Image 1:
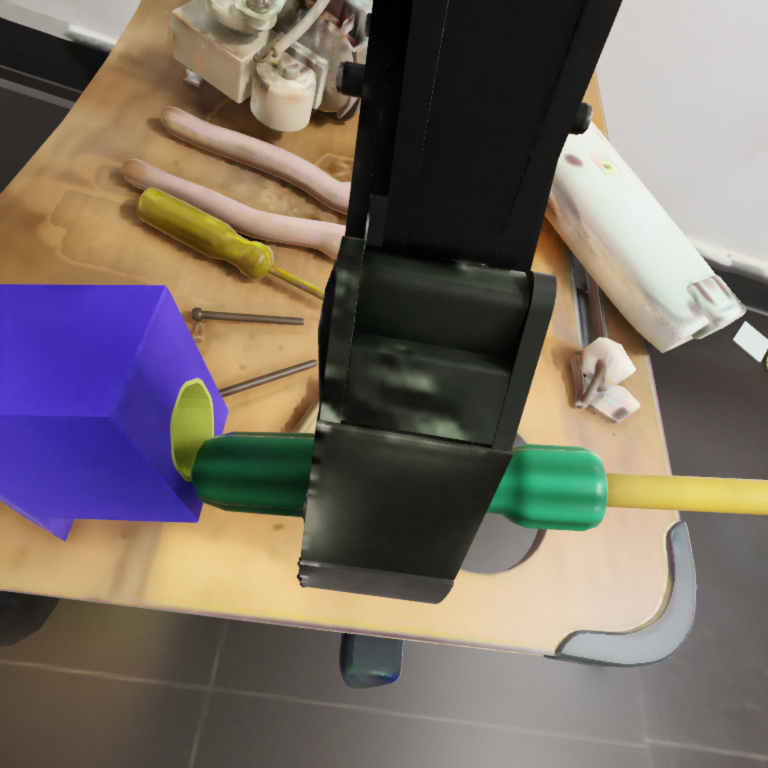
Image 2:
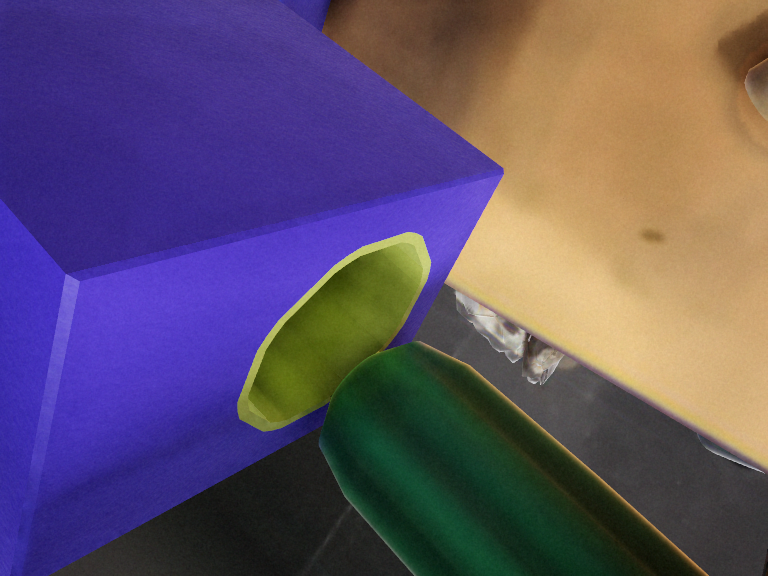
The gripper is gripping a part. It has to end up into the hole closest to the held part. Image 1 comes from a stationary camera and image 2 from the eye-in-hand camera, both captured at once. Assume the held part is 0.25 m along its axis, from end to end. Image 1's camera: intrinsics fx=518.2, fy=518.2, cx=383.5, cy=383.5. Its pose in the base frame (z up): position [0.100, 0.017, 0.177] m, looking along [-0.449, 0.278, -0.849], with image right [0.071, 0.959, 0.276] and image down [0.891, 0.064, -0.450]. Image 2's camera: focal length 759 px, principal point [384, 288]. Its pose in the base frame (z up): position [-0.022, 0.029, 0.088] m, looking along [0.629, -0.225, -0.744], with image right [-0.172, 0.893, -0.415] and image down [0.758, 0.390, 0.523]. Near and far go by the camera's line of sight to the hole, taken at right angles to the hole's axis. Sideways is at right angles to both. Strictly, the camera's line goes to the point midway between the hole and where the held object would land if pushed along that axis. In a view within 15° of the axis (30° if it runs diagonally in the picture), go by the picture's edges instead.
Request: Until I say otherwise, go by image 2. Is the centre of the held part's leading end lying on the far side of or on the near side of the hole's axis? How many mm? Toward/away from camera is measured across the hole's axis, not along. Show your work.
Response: Image 2: leading end at [358, 381], hole at [341, 335]
Image 1: leading end at [198, 469], hole at [194, 429]
Let g be the gap along the axis, d the offset away from image 2's camera, and s the offset downward in image 2
s ≈ 2.6 mm
In image 2 it looks 5.7 mm out along the axis: 0.93 g + 0.38 d - 0.01 s = 5.7
In image 1 it looks 11.6 mm across the axis (down is positive): 0.96 d + 0.28 s = 11.6
Solving: g = 1.5 mm, d = 11.3 mm
Answer: 11.3 mm to the far side
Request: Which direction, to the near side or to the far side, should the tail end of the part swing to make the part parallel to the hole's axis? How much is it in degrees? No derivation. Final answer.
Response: 1° to the near side
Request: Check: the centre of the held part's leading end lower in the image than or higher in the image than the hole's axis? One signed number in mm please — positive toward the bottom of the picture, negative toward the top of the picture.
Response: 2.6
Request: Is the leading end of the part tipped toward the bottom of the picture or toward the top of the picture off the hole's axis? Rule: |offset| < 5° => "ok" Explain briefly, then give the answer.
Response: Leading end at [358, 381]
30 mm back along its center line: [531, 552]
If it were straight, that would be at [532, 552]
The difference has a component of 0.6 px toward the bottom of the picture
At about 8.61 px/mm, that's 0.6 / 8.61 = 0.1 mm
Its tail end leans asin(0.1 / 30) = 0° that way
Answer: ok
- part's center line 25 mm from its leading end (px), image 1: [282, 473]
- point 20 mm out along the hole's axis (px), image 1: [261, 430]
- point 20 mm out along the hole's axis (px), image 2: [463, 453]
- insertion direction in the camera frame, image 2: [-0.69, -0.62, 0.38]
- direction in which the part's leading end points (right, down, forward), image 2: [-0.69, -0.63, 0.36]
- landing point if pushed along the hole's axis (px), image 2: [349, 373]
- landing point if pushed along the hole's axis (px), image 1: [192, 468]
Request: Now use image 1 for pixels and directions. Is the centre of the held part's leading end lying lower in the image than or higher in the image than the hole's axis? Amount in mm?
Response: 11.6 mm lower
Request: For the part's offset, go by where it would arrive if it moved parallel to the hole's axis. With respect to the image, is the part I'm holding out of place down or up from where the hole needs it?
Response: down
